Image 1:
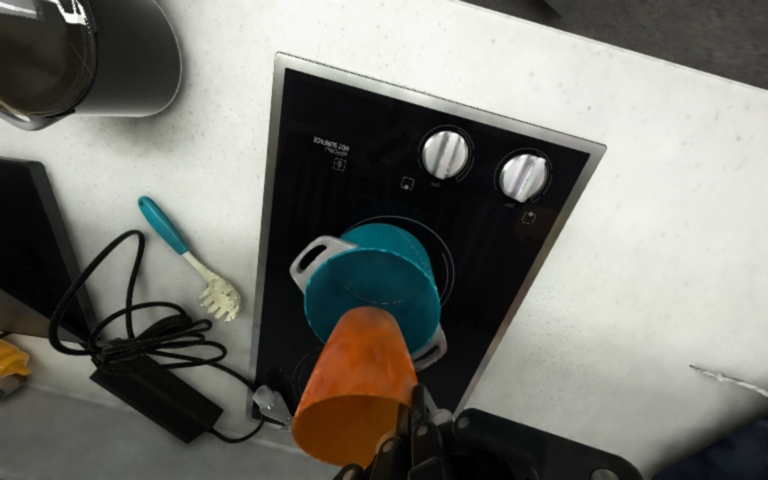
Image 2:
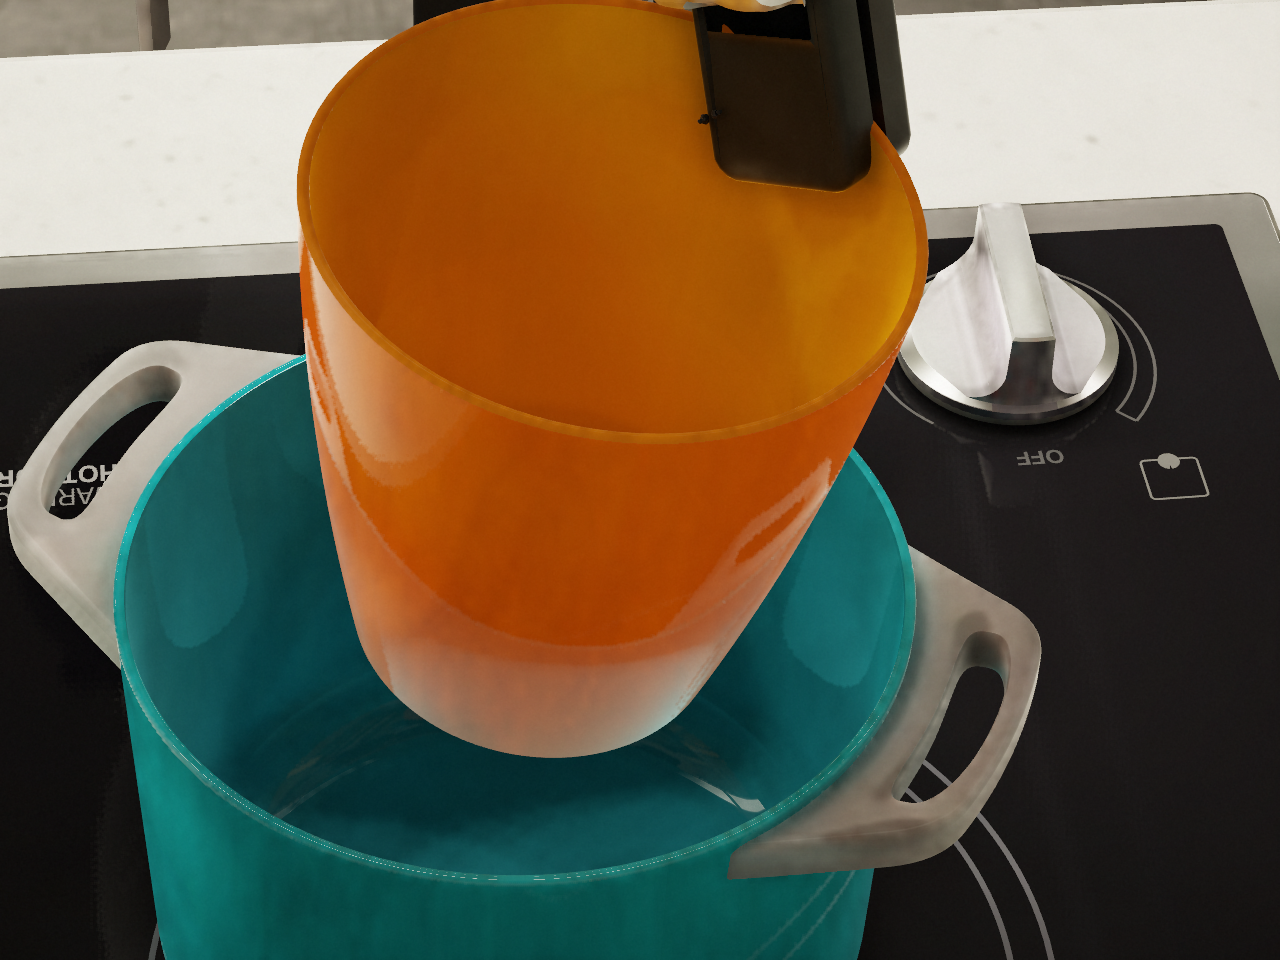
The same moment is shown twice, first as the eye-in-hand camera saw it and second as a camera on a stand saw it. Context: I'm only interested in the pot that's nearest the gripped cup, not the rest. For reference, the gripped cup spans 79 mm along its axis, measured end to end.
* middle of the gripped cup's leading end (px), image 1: (368, 328)
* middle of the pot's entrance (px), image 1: (371, 311)
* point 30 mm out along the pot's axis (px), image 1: (365, 336)
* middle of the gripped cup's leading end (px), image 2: (535, 615)
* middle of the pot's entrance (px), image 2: (515, 575)
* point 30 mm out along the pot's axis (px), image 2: (517, 419)
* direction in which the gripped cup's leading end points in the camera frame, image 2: [-0.14, 0.66, 0.74]
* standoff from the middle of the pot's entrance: 5.7 mm
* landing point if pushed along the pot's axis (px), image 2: (534, 644)
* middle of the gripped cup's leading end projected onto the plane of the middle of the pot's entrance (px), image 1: (368, 324)
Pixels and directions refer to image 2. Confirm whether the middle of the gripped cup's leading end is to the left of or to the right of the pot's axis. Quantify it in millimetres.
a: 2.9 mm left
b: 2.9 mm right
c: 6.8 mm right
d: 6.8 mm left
b
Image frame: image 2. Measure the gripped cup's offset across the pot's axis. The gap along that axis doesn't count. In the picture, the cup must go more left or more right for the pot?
More left
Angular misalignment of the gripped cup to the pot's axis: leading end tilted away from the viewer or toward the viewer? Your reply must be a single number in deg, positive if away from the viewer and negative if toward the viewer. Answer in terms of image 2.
4.7
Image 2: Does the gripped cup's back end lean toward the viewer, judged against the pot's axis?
yes
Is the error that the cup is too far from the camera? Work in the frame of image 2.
No
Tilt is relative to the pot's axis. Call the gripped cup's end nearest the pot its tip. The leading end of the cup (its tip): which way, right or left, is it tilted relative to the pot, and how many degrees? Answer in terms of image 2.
Left, 6.4°
